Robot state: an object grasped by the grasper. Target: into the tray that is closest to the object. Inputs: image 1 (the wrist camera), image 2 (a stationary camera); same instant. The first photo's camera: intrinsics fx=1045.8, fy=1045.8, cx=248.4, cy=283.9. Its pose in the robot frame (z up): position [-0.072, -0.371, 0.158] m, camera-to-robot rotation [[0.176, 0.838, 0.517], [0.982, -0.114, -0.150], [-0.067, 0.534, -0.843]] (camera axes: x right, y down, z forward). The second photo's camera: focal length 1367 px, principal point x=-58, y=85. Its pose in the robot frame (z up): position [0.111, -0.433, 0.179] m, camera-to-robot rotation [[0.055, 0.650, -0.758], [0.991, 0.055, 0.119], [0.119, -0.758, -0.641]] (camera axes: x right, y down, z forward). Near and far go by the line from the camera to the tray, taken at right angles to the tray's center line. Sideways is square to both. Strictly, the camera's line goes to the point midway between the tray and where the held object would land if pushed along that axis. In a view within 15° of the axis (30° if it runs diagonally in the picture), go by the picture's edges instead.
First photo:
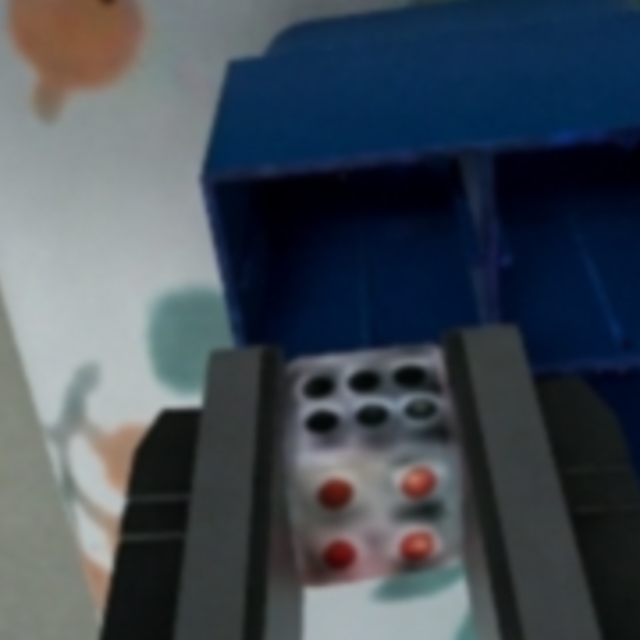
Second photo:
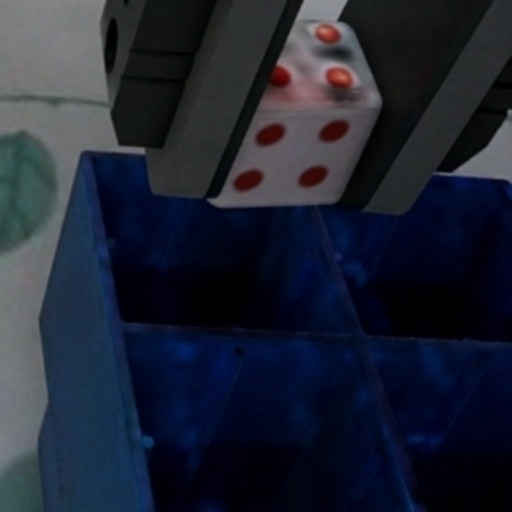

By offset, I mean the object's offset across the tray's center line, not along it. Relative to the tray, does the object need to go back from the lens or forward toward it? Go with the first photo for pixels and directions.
Forward toward the lens, 4.5 mm.
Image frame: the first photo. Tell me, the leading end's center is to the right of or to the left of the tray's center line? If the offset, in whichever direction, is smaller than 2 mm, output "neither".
neither
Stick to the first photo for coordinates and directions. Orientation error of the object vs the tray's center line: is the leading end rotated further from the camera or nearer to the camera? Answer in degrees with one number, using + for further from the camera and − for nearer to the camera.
0
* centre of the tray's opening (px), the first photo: x=359, y=281
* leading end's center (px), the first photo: x=368, y=410
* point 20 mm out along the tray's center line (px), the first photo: x=363, y=388
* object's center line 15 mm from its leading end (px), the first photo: x=374, y=515
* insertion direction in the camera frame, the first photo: [0.07, -0.53, 0.84]
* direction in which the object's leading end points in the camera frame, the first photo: [0.06, -0.54, 0.84]
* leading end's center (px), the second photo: x=260, y=164
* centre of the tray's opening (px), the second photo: x=215, y=240
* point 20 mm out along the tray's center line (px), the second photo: x=257, y=126
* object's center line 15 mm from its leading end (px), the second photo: x=297, y=68
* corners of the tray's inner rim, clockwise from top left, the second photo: x=91, y=156, x=297, y=169, x=353, y=334, x=120, y=322
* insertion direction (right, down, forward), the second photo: [-0.12, 0.76, 0.64]
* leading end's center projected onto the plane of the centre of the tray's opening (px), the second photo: x=222, y=266
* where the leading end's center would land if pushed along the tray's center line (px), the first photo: x=363, y=313
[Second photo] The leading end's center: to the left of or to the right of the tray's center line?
right
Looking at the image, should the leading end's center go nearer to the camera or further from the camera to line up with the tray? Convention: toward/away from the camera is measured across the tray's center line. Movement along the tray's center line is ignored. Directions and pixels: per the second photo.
further
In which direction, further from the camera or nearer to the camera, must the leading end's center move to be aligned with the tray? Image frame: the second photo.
further
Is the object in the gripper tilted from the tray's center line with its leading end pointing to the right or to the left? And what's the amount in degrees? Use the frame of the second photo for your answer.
0°
